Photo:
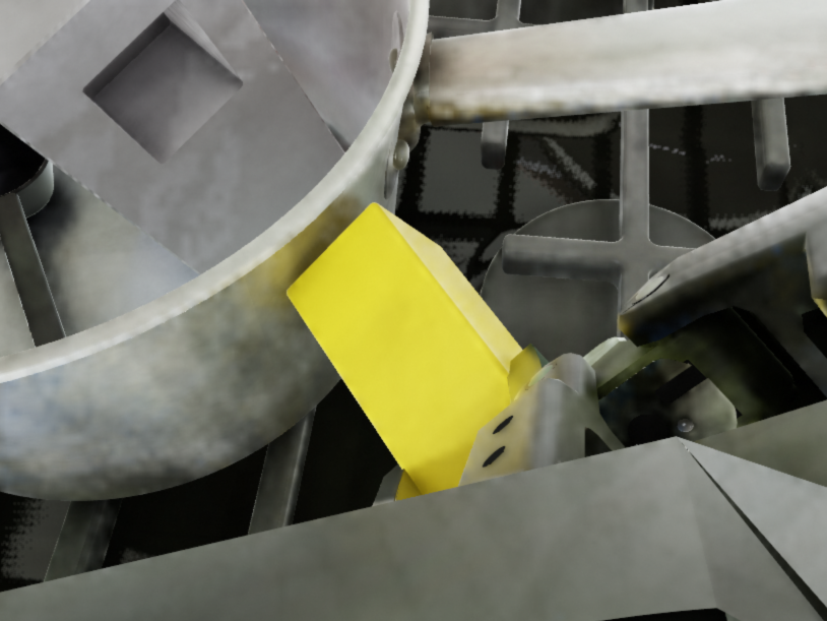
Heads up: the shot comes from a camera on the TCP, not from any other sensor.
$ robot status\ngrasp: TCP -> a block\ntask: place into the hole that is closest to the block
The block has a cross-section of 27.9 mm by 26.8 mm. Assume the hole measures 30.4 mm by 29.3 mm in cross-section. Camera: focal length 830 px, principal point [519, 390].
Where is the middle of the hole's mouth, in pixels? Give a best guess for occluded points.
[169, 87]

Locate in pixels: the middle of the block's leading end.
[365, 266]

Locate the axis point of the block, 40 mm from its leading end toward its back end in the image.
[464, 402]

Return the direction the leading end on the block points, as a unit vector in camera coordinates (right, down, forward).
[-0.56, -0.73, 0.40]

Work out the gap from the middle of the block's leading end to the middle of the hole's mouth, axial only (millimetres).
67.0 mm

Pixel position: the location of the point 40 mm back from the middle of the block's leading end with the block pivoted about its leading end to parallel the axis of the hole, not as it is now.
[496, 382]

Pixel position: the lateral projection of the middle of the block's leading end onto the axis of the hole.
[356, 253]

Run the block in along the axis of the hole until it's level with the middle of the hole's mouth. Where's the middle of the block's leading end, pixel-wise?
[183, 104]

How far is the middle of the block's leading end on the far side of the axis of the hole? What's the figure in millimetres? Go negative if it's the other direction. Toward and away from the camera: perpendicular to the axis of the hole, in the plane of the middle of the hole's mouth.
6.3

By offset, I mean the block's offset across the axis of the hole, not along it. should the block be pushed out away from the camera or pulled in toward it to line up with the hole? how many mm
pulled in toward the camera, 6.3 mm

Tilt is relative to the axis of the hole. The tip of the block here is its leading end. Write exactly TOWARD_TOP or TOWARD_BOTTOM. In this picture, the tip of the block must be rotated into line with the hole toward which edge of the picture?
TOWARD_BOTTOM

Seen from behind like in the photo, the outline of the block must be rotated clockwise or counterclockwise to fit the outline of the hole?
clockwise

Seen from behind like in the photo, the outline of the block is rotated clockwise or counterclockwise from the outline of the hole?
counterclockwise

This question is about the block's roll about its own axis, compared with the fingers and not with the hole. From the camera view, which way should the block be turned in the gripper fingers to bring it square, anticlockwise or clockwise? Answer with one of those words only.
clockwise

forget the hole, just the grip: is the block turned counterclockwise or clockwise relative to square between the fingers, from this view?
counterclockwise

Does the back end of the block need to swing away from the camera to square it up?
Yes

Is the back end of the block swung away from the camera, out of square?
No

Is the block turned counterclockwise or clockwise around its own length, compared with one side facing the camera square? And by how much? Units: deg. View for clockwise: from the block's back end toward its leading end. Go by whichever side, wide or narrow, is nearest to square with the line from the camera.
Counterclockwise, 16.0°
